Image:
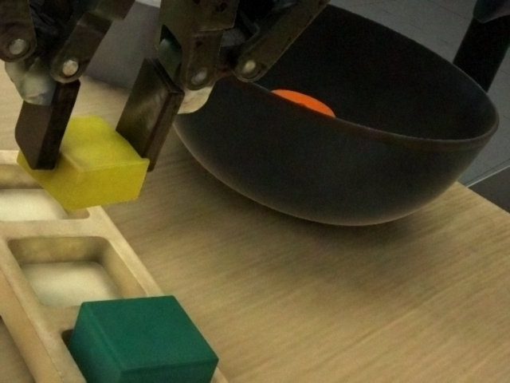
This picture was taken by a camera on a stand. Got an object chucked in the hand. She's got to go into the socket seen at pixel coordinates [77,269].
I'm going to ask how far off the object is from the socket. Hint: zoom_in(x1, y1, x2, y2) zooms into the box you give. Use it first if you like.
zoom_in(0, 123, 260, 383)
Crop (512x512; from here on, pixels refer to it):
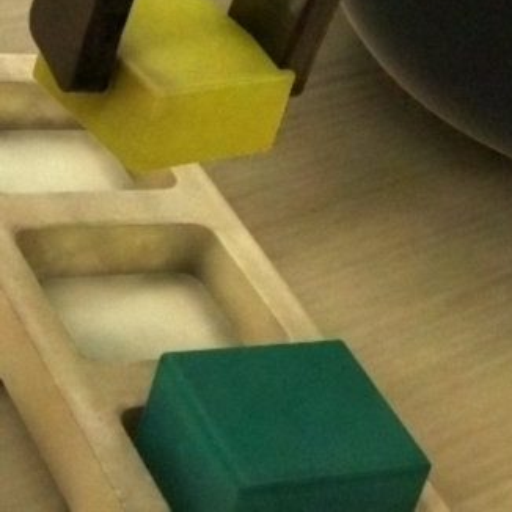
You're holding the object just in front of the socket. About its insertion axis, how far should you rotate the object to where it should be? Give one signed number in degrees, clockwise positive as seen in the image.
+14°
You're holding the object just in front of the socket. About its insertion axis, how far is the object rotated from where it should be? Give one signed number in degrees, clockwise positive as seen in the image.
-14°
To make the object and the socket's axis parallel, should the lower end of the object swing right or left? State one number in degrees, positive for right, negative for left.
1
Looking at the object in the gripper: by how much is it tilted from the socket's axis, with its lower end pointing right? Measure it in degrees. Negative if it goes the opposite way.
-1
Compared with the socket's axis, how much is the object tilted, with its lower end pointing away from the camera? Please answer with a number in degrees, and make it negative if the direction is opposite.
1
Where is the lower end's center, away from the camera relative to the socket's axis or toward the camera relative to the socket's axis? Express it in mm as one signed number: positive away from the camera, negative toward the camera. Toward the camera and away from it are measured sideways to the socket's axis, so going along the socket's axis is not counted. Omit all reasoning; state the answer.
18.6
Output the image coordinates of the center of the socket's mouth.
[152, 288]
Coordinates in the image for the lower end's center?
[151, 114]
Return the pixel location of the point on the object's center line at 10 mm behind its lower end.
[166, 67]
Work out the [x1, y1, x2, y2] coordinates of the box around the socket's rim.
[8, 222, 297, 364]
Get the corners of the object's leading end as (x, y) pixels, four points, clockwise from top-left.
[28, 76], [169, 59], [272, 152], [131, 177]
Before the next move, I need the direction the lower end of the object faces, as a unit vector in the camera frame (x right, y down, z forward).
[-0.34, 0.83, 0.45]
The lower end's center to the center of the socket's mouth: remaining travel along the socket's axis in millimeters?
23.6 mm
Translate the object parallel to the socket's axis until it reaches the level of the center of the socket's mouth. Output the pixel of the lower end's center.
[121, 222]
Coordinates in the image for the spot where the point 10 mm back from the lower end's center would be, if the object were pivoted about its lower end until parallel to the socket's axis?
[164, 67]
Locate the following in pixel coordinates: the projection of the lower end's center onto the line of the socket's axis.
[184, 177]
